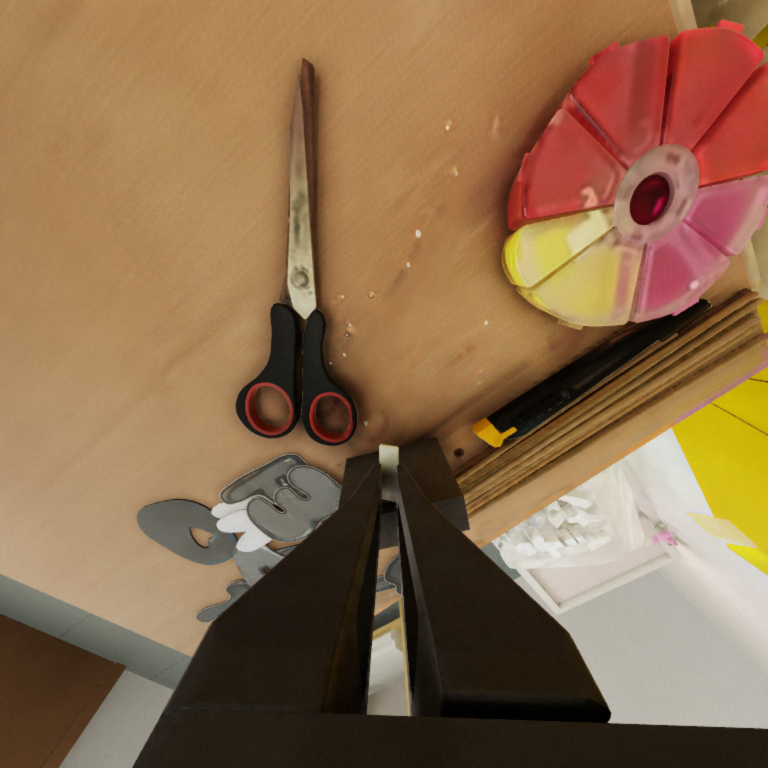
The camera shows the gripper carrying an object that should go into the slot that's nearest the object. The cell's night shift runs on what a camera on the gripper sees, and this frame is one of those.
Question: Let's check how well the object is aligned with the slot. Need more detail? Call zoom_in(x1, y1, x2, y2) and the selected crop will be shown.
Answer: zoom_in(340, 440, 440, 540)
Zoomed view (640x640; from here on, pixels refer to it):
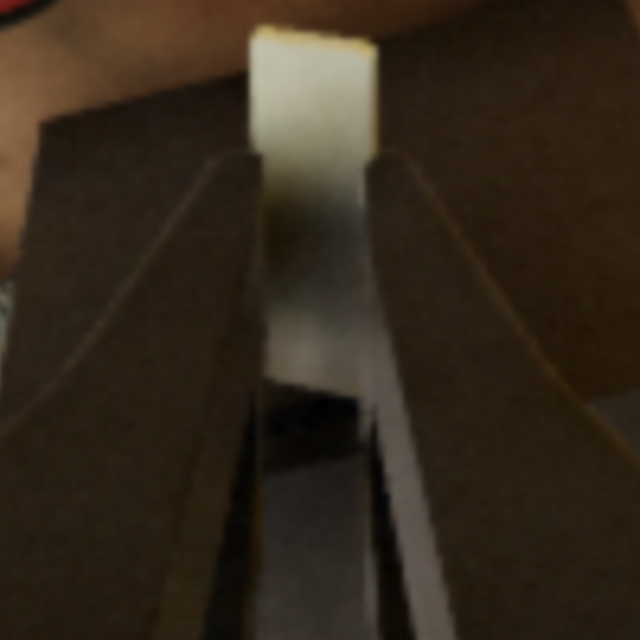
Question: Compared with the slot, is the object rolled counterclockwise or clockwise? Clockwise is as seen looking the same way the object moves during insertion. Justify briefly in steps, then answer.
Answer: Across its leading end, its midline runs from (259, 369) to (372, 396)
Matched to the slot, that would run from (256, 385) to (373, 379)
So it's rolled about 20° clockwise
Final answer: Clockwise
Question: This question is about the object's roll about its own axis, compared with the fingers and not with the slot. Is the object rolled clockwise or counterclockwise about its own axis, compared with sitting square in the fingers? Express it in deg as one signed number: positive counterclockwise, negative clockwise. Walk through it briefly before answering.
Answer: Across its leading end, its midline runs from (259, 369) to (372, 396)
Square in the fingers, that would run from (256, 382) to (373, 383)
So it's rolled about 16° clockwise
Final answer: -16
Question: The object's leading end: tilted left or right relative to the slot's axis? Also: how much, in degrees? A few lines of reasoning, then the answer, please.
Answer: Leading end at (315, 382)
20 mm back along its center line: (311, 159)
If it were straight, that would be at (244, 164)
The difference has a component of 65.1 px right
At about 14.73 px/mm, that's 65.1 / 14.73 = 4.4 mm
Its back end leans asin(4.4 / 20) = 13° that way, so its leading end points left
Final answer: 13 degrees left
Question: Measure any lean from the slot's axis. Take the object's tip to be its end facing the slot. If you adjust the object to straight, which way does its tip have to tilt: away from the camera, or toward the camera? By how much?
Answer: Toward the camera, 4 degrees
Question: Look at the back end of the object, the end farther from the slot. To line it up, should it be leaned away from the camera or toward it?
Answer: Away
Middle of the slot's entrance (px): (313, 412)
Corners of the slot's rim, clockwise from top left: (251, 413), (374, 384), (377, 411), (252, 440)
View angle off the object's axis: 43 degrees
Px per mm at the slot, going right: 13.8
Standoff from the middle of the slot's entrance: 2.6 mm
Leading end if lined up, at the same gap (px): (305, 386)
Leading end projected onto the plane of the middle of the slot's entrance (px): (323, 409)
